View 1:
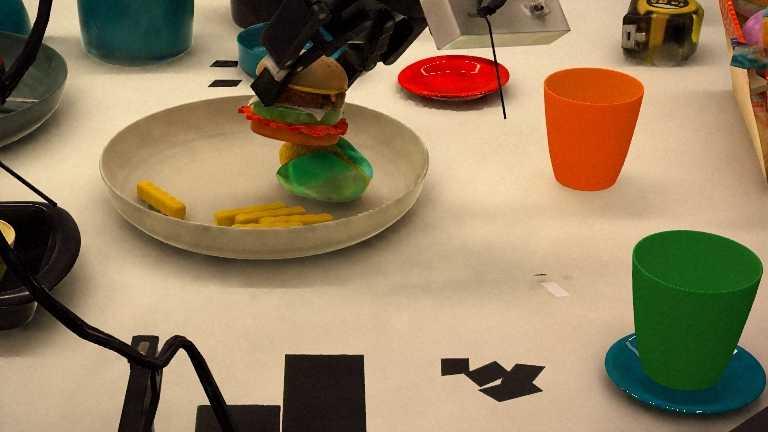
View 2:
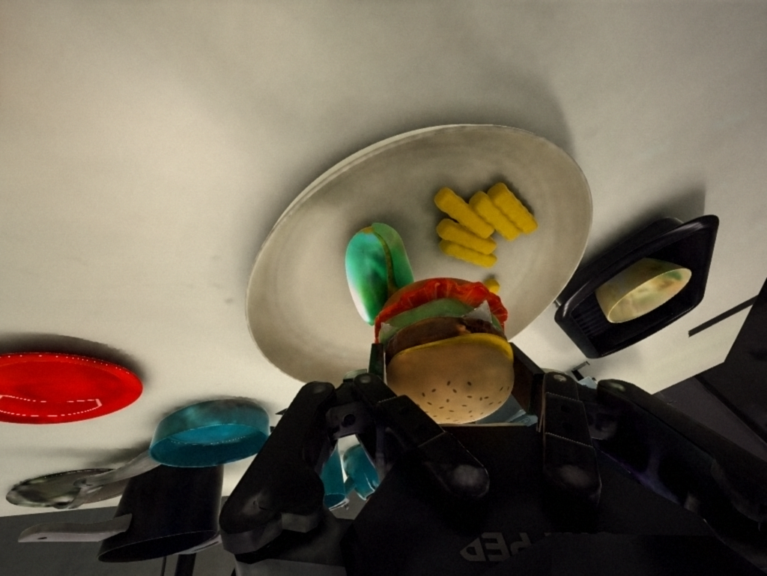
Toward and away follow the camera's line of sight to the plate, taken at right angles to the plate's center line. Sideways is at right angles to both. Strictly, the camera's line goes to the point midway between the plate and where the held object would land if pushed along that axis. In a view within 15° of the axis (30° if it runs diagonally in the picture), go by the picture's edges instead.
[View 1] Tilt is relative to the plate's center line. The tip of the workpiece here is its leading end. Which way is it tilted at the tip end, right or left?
left

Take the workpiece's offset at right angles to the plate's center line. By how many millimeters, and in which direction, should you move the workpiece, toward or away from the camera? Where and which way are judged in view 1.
11.4 mm away from the camera

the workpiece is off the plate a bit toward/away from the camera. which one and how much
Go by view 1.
toward, 11.4 mm

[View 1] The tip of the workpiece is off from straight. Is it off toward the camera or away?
toward

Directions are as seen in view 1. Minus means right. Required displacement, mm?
21.5 mm
